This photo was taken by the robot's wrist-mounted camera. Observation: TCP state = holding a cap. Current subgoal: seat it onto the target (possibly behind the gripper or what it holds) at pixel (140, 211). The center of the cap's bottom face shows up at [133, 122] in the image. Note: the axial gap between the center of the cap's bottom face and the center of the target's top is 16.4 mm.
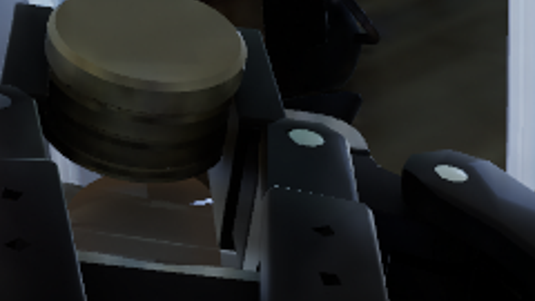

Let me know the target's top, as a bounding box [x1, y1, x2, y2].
[65, 167, 216, 262]

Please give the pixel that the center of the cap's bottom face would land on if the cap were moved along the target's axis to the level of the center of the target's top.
[143, 209]

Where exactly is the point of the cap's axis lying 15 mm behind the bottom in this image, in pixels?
[146, 40]

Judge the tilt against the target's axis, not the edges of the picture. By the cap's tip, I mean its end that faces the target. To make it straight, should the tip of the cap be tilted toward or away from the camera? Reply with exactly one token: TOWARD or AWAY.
TOWARD

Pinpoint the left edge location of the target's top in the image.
[63, 220]

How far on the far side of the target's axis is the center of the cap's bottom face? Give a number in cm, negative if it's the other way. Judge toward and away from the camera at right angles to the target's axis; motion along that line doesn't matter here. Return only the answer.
0.05

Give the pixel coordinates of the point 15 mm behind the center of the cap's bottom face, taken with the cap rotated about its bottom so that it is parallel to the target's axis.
[123, 37]

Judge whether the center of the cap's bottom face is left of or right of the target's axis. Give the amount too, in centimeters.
Right, 0.06 cm

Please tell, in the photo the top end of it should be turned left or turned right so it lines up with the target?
left

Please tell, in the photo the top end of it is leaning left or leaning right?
right
